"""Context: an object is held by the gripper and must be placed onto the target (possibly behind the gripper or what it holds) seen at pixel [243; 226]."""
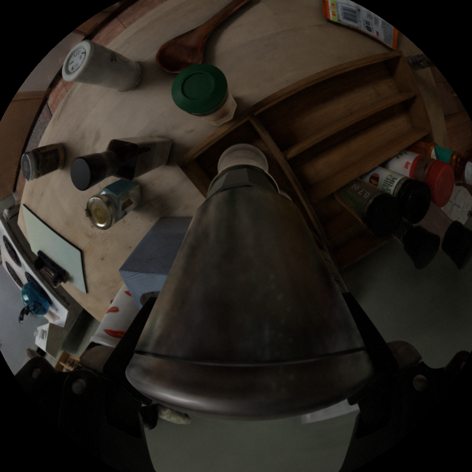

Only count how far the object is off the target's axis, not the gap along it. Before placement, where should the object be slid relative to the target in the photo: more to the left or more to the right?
It should be slid more to the left.

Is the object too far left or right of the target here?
right

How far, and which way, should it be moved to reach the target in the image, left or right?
2 mm left

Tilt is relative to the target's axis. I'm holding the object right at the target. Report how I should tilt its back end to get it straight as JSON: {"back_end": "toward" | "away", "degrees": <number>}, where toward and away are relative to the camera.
{"back_end": "toward", "degrees": 16}

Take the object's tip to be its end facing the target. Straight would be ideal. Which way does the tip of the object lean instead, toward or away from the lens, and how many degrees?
Toward the lens, 16°

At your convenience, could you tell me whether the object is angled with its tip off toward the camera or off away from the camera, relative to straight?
Toward
